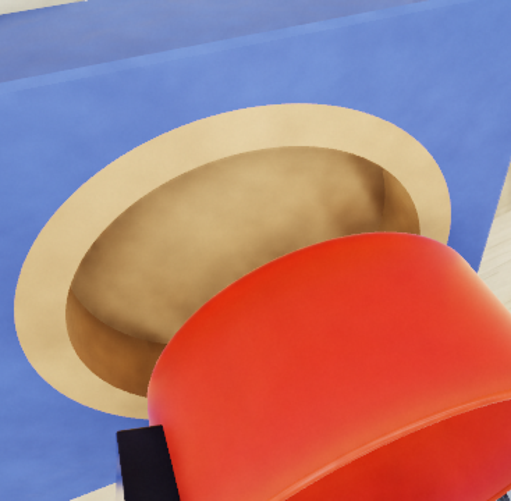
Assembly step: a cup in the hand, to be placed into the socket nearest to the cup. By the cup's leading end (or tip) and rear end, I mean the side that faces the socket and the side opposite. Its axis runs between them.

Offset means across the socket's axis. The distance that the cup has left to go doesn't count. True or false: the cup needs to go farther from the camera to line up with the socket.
False
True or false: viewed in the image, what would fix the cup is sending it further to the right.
False
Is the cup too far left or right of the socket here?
right
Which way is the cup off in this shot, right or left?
It's off to the right.
